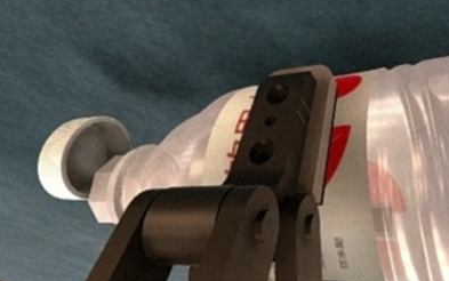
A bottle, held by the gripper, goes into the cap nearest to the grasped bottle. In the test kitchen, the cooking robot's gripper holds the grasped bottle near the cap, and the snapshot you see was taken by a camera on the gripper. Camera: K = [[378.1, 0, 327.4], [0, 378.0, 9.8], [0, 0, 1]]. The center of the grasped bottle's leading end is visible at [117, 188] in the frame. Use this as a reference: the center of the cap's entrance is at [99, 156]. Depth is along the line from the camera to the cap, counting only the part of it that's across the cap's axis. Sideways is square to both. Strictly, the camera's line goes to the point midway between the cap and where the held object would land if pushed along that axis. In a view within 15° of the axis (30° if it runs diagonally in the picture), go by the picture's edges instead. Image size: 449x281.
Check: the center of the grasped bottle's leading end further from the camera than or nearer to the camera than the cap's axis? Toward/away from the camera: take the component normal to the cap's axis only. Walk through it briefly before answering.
Leading end at [117, 188], cap at [99, 156]
Gap along the axis ≈ 2.3 mm
Pushed straight in, it lands at [113, 188]
Its miss has a component of 20.3 px further from the camera
Scale that way ≈ 2.08 px/mm
Offset = 20.3 / 2.08 = 9.8 mm
So: Further
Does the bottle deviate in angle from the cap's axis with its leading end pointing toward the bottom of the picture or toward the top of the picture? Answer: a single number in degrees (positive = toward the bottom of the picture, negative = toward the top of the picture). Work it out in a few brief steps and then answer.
Leading end at [117, 188]
50 mm back along its center line: [218, 184]
If it were straight, that would be at [218, 188]
The difference has a component of 4.4 px toward the top of the picture
At about 2.95 px/mm, that's 4.4 / 2.95 = 1.5 mm
Its back end leans asin(1.5 / 50) = 2° that way, so its leading end points toward the bottom of the picture
So: 2
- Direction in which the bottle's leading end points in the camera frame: [-0.93, 0.18, 0.31]
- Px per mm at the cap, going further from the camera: 2.1
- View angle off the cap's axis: 40°
